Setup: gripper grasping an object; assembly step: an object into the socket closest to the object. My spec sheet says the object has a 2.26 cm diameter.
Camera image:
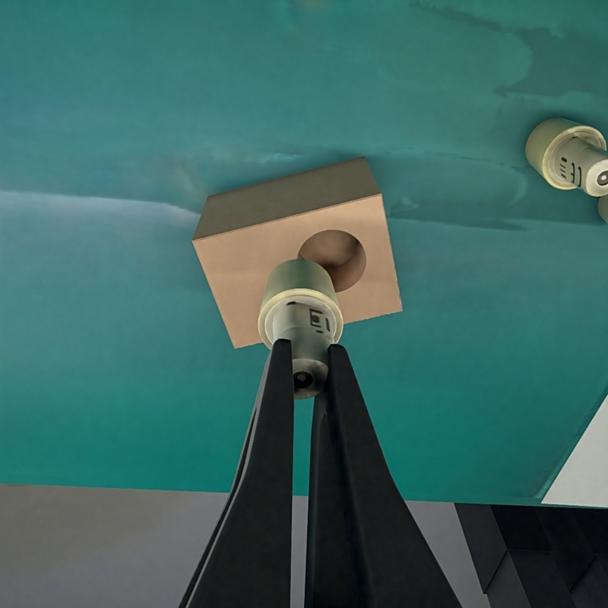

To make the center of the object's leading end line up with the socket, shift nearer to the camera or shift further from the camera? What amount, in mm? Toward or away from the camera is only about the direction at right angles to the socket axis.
6 mm further

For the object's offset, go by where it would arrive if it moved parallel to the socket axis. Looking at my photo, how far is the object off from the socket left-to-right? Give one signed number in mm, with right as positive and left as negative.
-11 mm

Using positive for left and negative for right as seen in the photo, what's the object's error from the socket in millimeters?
+11 mm
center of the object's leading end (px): (298, 289)
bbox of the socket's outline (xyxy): [296, 229, 366, 293]
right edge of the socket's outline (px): (367, 258)
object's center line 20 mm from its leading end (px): (300, 327)
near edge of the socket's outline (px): (328, 229)
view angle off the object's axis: 30°
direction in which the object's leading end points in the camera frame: [-0.03, -0.53, 0.85]
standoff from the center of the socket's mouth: 26 mm
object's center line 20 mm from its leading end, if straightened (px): (300, 327)
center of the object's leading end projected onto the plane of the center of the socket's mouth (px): (297, 251)
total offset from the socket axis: 12 mm
